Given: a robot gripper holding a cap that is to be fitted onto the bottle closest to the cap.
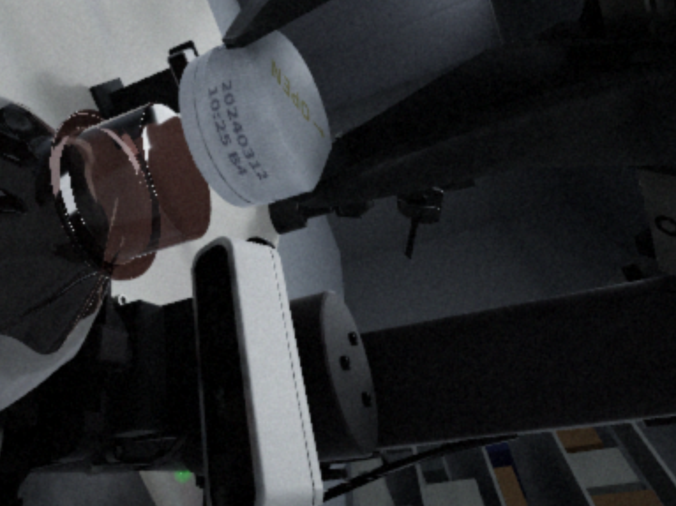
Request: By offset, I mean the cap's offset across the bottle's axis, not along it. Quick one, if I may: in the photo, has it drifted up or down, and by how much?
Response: Up, 3.6 mm
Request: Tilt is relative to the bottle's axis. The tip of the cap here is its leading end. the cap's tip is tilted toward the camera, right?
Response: no
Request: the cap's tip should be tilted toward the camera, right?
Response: yes
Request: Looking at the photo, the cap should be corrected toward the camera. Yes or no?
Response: Yes
